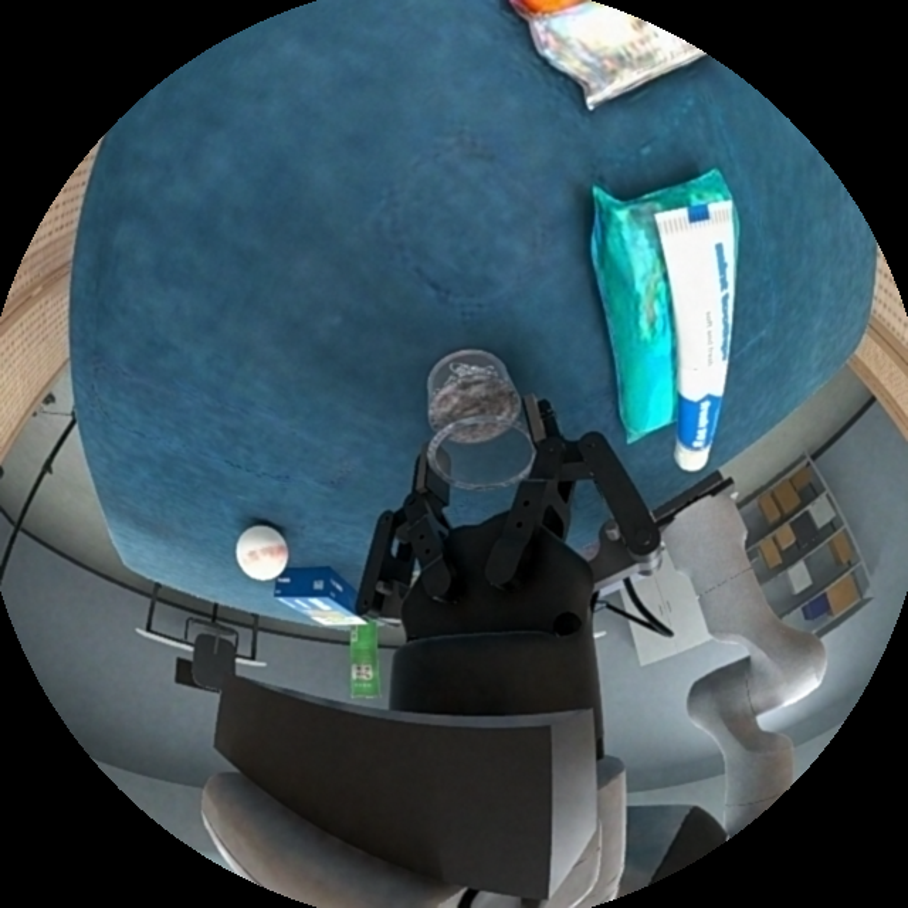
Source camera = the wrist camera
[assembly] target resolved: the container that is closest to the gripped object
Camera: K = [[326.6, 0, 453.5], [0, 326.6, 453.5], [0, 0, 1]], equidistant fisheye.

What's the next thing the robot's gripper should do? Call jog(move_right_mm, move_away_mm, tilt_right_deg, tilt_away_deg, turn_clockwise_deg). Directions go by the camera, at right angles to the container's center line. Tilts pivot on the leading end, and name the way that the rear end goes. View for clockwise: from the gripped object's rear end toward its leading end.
jog(-0.3, 3.0, 6, 2, 0)
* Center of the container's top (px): (474, 412)
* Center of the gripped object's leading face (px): (483, 449)
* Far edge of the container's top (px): (481, 442)
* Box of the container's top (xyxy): [428, 374, 520, 443]
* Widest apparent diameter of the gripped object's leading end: 110 px
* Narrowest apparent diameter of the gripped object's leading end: 73 px
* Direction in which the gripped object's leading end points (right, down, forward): [0.00, -0.76, 0.65]
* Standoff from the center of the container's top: 33.7 mm
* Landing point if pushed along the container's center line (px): (474, 408)
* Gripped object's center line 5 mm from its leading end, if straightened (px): (485, 456)
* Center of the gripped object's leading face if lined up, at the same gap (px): (484, 453)
